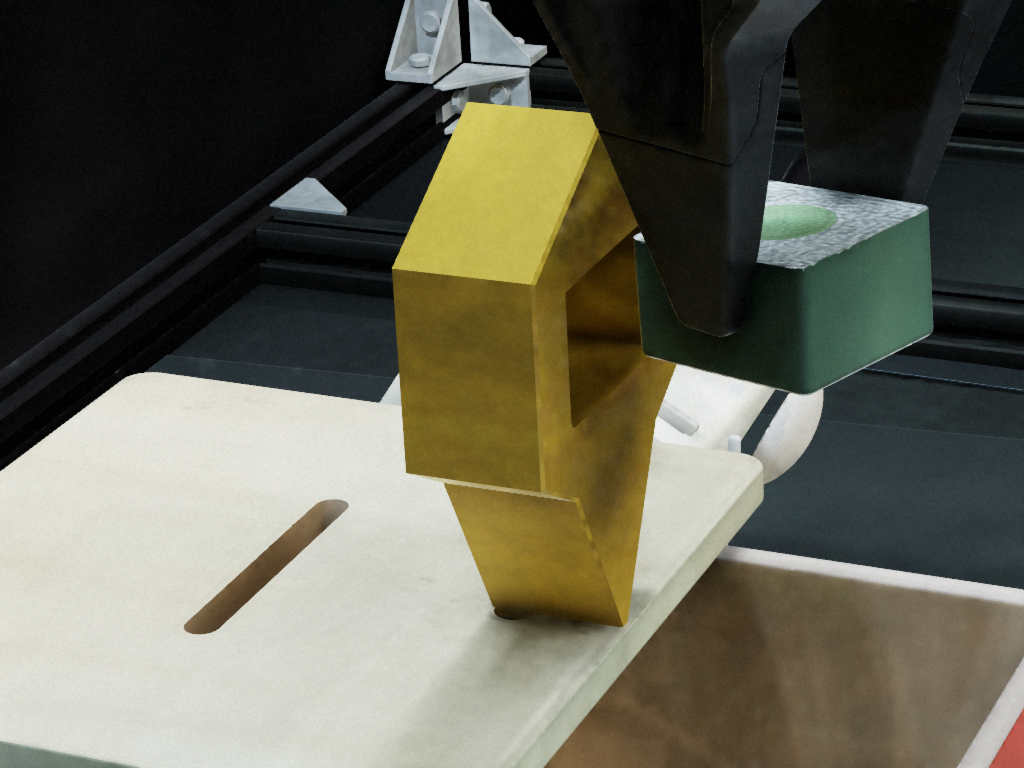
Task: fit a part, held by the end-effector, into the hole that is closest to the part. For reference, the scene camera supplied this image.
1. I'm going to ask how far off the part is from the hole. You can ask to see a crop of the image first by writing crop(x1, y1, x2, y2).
crop(414, 0, 1024, 610)
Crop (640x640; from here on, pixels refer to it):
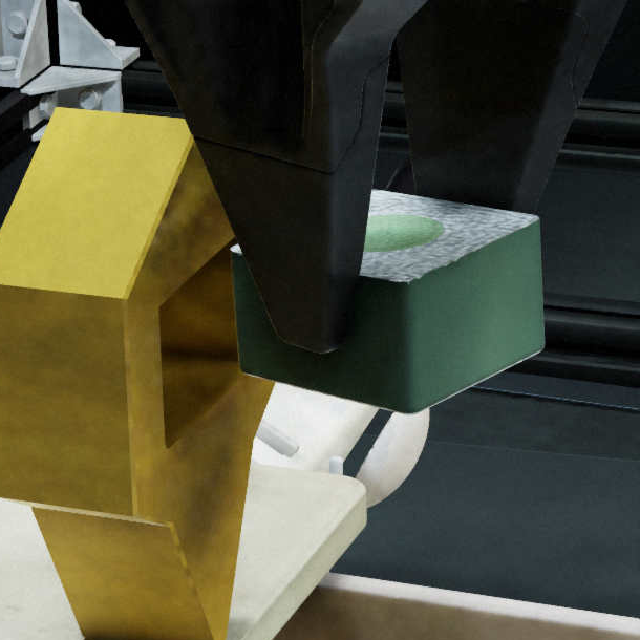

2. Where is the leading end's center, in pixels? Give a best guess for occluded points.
(300, 279)

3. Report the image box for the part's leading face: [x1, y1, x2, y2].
[224, 187, 372, 374]

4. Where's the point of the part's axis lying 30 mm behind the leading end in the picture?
(445, 308)

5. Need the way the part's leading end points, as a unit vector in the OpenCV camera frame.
[-0.73, -0.18, 0.66]

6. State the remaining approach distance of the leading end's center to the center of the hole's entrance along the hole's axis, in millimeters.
16 mm

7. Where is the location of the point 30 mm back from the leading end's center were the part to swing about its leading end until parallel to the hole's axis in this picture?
(474, 299)

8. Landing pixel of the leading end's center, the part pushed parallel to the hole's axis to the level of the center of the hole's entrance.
(211, 270)

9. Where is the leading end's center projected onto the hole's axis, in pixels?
(297, 345)

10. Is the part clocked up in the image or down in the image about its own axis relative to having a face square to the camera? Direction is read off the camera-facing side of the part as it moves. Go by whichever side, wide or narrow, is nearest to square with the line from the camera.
Down

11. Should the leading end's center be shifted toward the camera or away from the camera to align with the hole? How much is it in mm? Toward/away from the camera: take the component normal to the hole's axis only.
Away, 2 mm

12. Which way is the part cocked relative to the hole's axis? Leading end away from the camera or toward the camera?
Away

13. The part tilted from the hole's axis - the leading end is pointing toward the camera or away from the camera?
Away

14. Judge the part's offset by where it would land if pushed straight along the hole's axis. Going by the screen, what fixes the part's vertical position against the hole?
Bring it lower

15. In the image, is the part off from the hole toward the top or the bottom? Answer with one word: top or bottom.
top

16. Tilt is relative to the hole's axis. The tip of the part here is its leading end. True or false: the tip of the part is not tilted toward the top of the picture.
False

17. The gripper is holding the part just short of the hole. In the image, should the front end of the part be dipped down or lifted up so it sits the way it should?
down

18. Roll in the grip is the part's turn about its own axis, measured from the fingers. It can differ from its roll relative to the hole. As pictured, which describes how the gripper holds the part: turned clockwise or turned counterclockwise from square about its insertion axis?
It's held turned counterclockwise from square.

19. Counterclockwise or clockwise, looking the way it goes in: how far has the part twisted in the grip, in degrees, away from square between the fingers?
counterclockwise, 6 degrees
